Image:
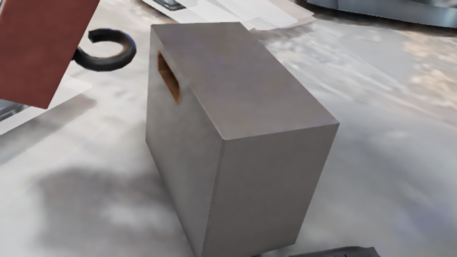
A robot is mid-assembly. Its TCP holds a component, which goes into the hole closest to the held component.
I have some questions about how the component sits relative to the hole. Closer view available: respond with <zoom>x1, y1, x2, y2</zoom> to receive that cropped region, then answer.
<zoom>20, 0, 190, 170</zoom>
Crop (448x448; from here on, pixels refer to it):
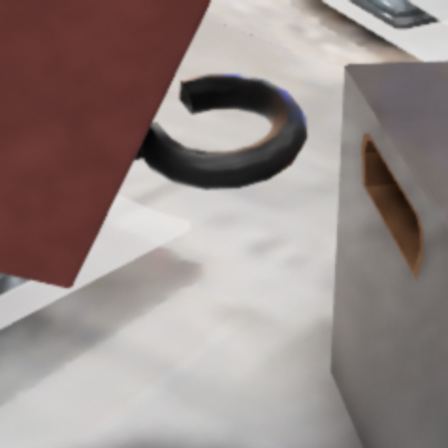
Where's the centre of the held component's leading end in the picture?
[306, 116]
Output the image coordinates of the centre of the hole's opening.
[390, 201]
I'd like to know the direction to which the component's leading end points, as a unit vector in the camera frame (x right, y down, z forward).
[0.92, -0.21, 0.33]
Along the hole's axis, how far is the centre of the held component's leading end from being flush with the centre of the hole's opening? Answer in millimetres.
7 mm
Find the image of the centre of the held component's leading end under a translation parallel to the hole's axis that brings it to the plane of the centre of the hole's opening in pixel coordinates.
[360, 114]
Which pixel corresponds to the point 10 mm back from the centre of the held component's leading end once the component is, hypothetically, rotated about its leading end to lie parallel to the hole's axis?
[222, 120]
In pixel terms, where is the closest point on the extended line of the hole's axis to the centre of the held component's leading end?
[333, 206]
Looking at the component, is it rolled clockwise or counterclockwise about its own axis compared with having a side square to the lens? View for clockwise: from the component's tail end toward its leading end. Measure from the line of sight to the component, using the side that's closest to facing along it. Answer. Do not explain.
clockwise
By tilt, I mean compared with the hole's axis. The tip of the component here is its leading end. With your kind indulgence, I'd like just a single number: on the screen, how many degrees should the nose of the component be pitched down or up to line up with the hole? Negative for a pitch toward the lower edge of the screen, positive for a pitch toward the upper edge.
-5.7°
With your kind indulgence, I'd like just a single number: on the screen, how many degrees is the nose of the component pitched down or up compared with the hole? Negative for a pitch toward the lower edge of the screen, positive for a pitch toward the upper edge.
+5.7°
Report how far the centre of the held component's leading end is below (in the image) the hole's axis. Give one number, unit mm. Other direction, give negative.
-11
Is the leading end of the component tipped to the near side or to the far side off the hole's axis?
near side
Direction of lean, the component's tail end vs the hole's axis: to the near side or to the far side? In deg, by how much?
3.5° to the far side
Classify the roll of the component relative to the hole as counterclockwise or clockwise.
clockwise
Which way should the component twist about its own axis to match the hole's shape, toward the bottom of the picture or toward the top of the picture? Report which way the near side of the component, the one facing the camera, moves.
up
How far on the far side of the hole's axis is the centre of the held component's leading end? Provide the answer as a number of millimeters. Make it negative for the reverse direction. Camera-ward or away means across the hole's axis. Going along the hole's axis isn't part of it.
9
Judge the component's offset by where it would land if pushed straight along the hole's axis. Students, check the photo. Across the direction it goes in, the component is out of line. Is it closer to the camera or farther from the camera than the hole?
Farther
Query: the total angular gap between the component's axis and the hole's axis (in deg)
6.7
